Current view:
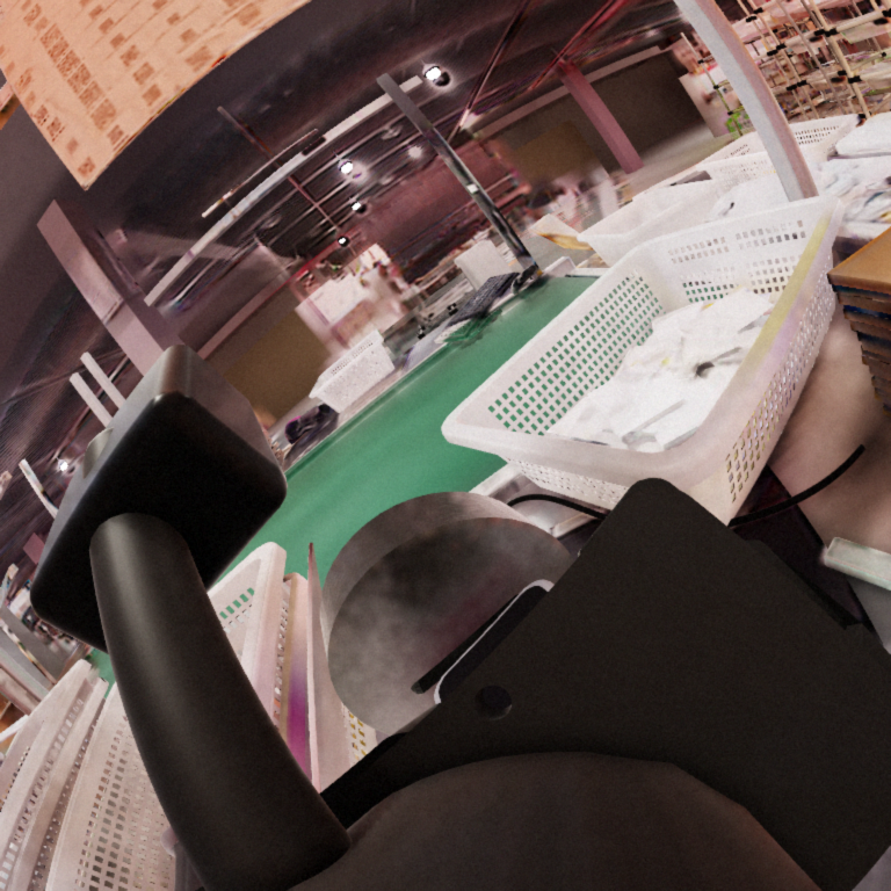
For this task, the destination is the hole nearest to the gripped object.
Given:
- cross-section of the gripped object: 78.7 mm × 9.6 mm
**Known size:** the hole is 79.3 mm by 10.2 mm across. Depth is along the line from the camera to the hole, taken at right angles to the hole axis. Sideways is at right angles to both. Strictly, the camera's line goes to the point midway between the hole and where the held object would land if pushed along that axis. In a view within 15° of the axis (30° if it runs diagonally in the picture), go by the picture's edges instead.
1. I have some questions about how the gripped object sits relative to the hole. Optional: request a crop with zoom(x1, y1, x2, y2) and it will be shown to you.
zoom(320, 470, 590, 740)
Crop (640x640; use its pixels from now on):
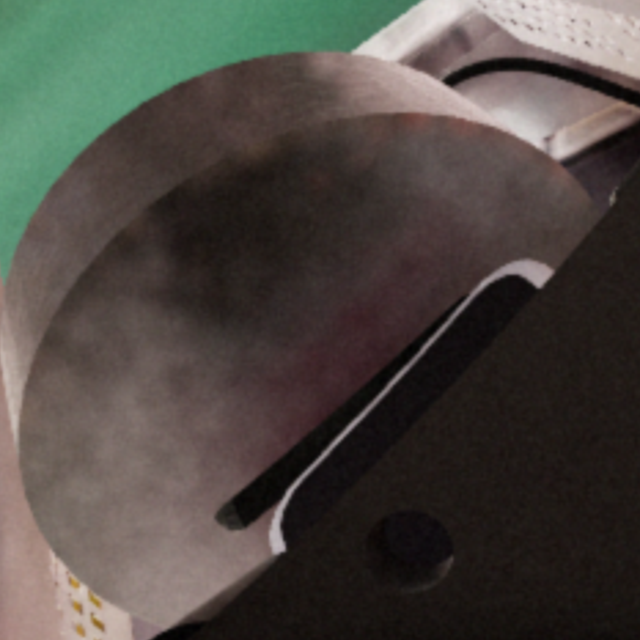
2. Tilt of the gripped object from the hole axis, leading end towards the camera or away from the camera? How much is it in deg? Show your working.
If it were straight, the gripped object would be seen about 43° from end-on
It's seen about 31° from end-on
Its tail end leans 43 - 31 = 12° towards the camera, so its leading end points away from the camera
=> 12° away
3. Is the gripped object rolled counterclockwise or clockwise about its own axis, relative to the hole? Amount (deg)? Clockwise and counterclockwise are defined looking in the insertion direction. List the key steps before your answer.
Across its leading end, its midline runs from x=293, y=501 to x=504, y=277
Matched to the hole, that would run from x=282, y=493 to x=514, y=287
So it's rolled about 6° counterclockwise
=> 6° counterclockwise
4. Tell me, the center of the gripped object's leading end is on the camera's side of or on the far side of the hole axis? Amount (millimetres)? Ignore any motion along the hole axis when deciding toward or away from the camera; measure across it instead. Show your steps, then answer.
Leading end at x=398, y=393, hole at x=351, y=418
Gap along the axis ≈ 18.0 mm
Pushed straight in, it lands at x=365, y=349
Its miss has a component of 49.6 px towards the camera
Scale that way ≈ 3.3 px/mm
Offset = 49.6 / 3.3 = 15.0 mm
=> 15.0 mm to the camera's side
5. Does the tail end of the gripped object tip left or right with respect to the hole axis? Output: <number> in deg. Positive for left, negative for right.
2
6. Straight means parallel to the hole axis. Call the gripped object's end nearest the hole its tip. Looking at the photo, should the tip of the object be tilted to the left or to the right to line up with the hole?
To the left.
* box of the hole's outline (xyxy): [216, 294, 486, 530]
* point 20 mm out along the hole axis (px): x=386, y=470
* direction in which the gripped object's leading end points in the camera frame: [-0.20, -0.04, 0.98]
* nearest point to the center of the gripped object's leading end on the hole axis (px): x=382, y=464
